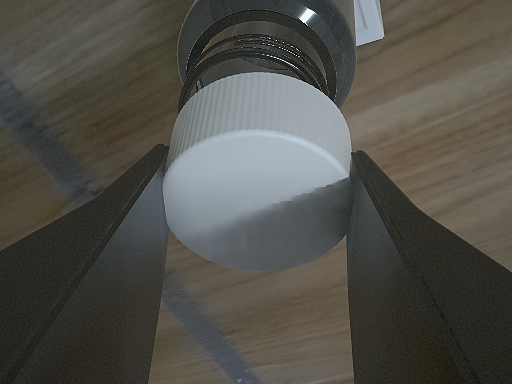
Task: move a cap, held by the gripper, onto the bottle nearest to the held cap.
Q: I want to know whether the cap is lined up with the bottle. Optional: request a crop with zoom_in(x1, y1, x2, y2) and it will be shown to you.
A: zoom_in(130, 30, 430, 330)
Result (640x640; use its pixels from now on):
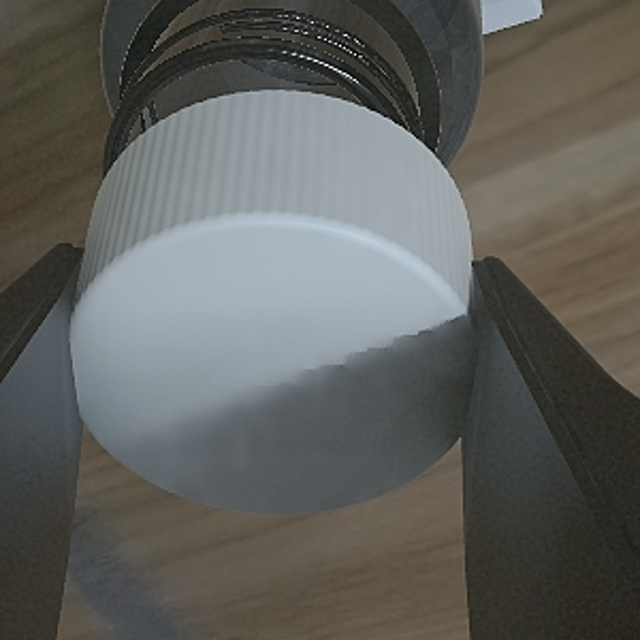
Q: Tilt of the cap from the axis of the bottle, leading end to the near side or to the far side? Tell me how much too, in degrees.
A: Near side, 5.9 degrees
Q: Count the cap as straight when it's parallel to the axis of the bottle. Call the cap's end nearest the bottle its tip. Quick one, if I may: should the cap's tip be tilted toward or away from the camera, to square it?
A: Away
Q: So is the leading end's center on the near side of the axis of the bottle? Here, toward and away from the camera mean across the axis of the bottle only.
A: No
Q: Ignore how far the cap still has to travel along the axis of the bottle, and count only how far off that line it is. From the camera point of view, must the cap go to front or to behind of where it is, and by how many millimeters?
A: To front, 1 mm
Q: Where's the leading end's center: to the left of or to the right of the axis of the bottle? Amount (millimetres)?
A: Right, 3 mm
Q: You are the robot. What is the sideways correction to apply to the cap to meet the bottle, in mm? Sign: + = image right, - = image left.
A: -3 mm
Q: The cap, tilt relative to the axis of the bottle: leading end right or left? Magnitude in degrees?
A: Left, 5.3 degrees
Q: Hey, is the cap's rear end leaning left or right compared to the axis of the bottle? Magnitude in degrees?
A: Right, 5.3 degrees
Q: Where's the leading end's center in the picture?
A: (279, 252)
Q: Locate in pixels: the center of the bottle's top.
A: (259, 194)
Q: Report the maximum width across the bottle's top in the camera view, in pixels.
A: 323 px
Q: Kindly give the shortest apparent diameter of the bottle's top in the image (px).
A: 279 px
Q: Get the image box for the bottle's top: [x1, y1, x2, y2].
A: [101, 41, 421, 325]
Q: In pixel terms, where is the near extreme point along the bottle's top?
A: (291, 44)
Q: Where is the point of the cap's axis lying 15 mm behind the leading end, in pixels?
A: (273, 357)
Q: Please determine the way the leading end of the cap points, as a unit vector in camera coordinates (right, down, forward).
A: [0.04, -0.69, 0.72]
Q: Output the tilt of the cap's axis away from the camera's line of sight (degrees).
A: 39.3 degrees
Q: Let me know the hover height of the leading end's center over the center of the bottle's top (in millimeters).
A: 8 mm
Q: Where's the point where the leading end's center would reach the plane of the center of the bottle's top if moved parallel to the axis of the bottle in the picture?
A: (287, 211)
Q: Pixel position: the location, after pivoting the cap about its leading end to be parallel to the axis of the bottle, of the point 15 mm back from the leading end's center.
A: (261, 342)
